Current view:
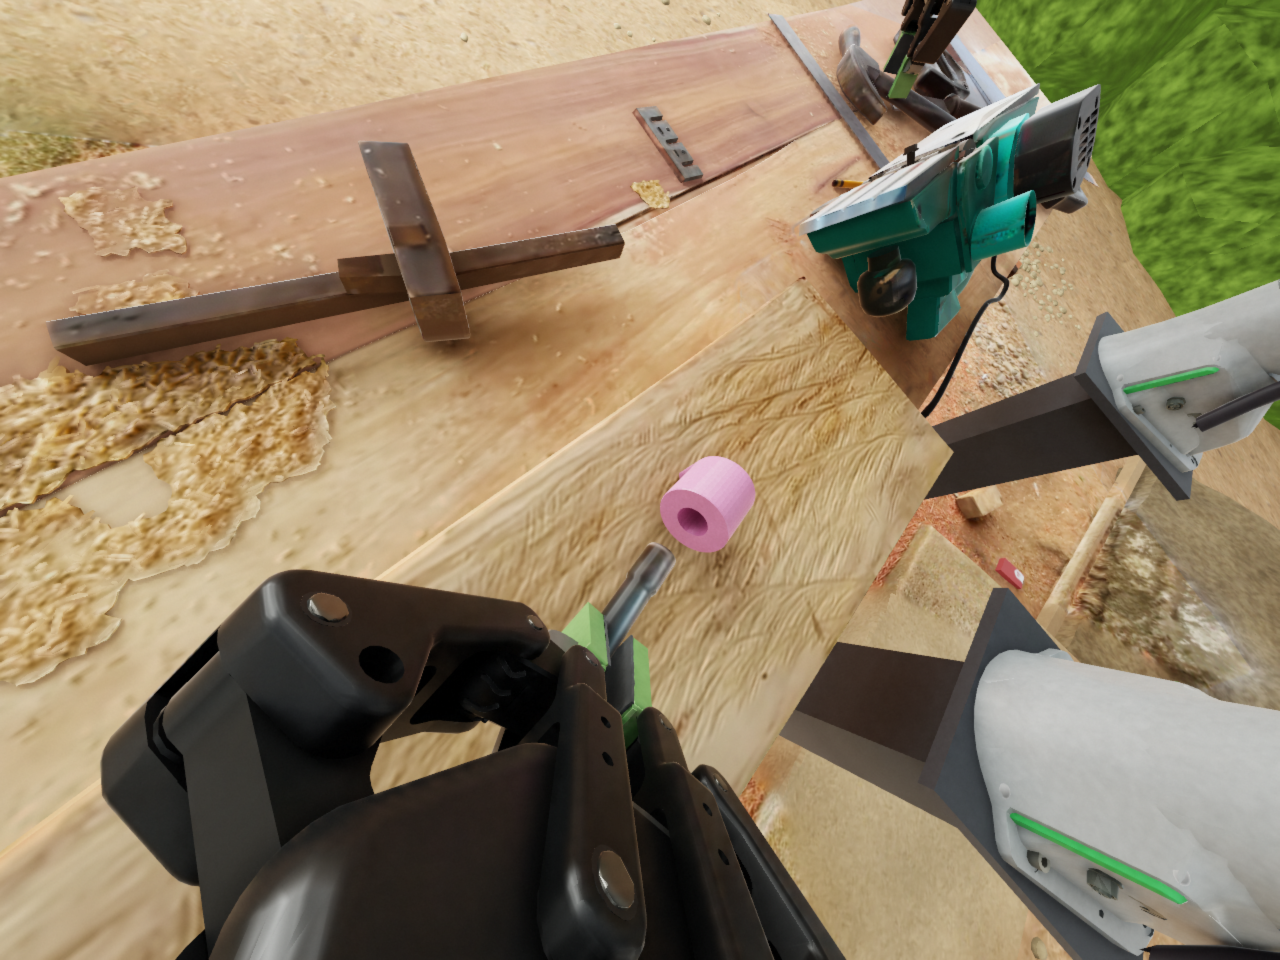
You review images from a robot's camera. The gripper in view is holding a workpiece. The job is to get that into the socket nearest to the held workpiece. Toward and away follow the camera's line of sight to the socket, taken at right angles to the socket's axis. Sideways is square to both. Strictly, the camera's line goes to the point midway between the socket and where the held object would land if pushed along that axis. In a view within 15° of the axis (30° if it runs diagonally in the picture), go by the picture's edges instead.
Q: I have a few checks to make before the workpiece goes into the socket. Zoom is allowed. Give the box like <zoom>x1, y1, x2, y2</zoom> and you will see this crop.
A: <zoom>600, 470, 780, 650</zoom>
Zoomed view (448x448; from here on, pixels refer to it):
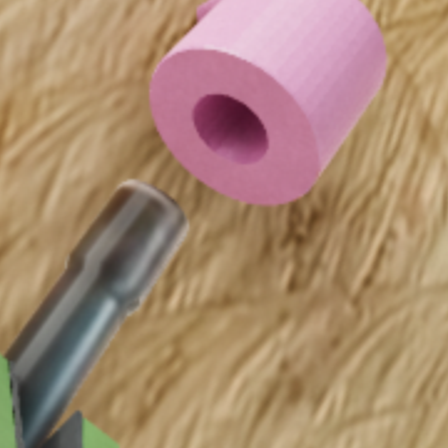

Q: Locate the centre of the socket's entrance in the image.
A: (229, 129)

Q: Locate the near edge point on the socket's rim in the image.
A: (248, 107)

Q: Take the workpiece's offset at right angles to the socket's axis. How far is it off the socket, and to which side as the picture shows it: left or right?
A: 1.4 mm to the left

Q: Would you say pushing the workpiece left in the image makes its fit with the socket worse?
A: Yes

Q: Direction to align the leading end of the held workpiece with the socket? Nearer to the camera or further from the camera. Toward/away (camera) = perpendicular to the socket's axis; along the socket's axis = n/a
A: nearer

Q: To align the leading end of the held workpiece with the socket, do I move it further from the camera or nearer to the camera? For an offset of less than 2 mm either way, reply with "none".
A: nearer

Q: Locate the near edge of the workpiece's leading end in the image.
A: (167, 192)

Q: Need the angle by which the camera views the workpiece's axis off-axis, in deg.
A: 64

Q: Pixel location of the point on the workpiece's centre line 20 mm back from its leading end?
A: (92, 297)

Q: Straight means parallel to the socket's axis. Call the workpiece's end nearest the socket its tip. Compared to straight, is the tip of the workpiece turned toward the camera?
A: Yes

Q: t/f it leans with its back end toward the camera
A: false

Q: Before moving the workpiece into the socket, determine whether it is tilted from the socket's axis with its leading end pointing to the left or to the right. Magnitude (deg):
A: 5° left

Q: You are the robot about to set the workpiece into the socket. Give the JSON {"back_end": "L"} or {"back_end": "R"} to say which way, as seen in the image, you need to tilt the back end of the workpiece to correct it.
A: {"back_end": "L"}

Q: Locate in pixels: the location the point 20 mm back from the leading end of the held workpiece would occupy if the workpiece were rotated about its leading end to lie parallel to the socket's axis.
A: (89, 284)

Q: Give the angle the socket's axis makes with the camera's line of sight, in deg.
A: 49

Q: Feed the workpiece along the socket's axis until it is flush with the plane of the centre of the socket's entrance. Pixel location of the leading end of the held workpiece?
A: (204, 147)
